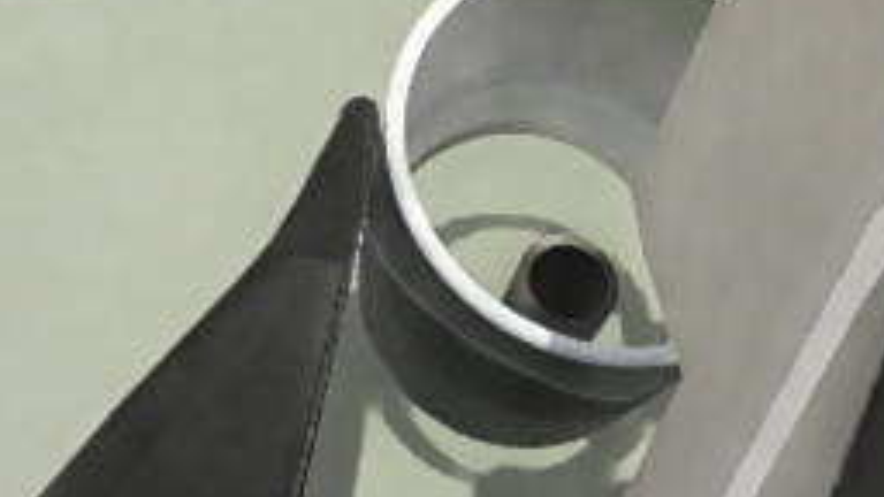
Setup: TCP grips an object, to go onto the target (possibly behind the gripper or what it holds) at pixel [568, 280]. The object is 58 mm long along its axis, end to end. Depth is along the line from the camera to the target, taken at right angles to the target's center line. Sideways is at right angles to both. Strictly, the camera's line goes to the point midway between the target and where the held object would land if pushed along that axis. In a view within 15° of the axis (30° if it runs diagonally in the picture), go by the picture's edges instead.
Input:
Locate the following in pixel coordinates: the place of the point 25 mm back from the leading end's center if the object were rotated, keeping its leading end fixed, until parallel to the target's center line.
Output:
(559, 202)
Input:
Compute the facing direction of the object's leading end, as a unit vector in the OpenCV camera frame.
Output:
[-0.21, 0.48, 0.85]
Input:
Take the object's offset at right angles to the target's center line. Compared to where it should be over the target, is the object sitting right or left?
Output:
left
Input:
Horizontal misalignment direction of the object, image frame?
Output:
left
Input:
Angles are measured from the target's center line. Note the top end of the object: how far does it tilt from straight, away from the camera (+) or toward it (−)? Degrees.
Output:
-8°
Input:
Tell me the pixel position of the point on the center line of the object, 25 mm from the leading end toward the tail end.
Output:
(555, 224)
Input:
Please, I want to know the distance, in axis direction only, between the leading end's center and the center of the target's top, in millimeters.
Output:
6
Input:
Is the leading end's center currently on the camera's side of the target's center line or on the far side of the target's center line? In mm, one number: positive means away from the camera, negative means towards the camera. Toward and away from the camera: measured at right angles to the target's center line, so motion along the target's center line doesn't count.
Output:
-6
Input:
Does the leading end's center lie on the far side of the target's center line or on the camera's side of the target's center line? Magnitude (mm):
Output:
6 mm to the camera's side
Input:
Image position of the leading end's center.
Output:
(523, 274)
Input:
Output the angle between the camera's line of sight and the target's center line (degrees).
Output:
28
